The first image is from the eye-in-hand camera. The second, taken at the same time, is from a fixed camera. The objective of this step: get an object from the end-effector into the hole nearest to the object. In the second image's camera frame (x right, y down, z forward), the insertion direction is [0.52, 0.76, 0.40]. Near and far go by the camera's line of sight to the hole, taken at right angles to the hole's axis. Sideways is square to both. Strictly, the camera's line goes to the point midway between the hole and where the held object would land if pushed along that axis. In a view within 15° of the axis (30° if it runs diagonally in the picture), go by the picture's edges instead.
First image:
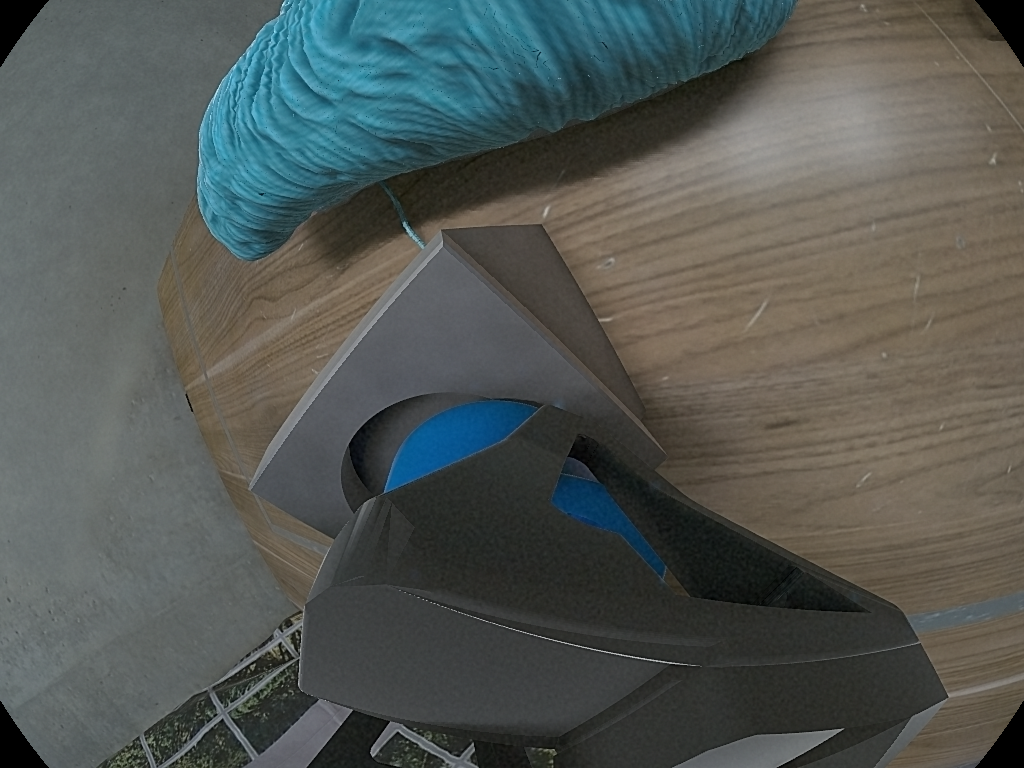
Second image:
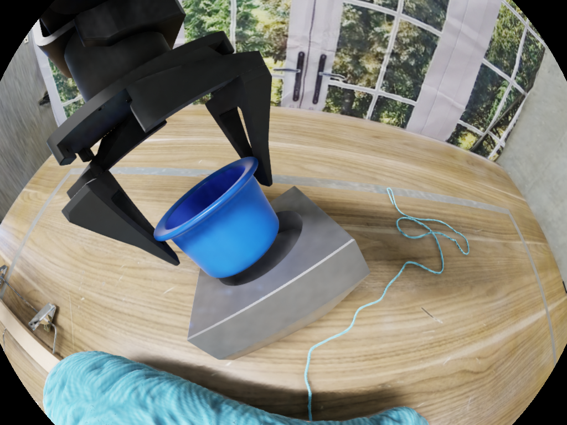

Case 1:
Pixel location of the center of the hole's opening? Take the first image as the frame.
(447, 486)
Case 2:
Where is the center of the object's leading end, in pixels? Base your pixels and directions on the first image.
(492, 485)
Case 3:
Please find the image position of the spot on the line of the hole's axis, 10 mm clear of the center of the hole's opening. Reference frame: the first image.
(449, 507)
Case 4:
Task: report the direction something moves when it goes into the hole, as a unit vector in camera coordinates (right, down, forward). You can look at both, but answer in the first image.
[-0.18, -0.46, 0.87]
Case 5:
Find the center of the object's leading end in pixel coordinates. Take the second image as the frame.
(240, 243)
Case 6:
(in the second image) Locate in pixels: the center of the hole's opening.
(257, 244)
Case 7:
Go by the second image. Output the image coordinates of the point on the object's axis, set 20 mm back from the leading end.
(224, 222)
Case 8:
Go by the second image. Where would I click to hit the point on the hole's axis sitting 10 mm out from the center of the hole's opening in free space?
(248, 233)
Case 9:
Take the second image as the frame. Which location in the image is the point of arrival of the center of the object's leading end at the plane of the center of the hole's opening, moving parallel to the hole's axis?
(243, 246)
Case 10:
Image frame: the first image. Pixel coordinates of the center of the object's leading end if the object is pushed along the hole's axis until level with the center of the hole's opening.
(490, 479)
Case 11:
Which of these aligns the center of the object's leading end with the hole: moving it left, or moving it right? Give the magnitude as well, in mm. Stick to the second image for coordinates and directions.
8.3 mm right
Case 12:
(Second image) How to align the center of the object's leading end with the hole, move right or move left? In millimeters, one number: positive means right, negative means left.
8.3
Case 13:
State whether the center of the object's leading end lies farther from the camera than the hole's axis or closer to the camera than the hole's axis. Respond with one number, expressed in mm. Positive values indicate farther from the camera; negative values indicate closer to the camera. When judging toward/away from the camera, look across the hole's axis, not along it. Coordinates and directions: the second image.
11.7
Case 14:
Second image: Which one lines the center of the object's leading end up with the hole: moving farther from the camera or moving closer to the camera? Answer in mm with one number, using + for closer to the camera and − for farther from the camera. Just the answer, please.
11.7
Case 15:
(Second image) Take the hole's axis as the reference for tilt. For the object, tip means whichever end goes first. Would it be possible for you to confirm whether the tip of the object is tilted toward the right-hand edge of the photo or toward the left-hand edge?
It is tilted toward the left-hand edge.
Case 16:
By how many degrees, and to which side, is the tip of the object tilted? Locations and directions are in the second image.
2° to the left
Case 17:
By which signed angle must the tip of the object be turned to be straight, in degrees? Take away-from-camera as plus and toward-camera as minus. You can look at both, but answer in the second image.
-5°
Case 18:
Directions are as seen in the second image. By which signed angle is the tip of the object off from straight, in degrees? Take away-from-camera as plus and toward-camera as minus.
+5°
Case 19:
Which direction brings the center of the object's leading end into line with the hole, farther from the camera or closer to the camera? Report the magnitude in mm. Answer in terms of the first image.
0.4 mm farther
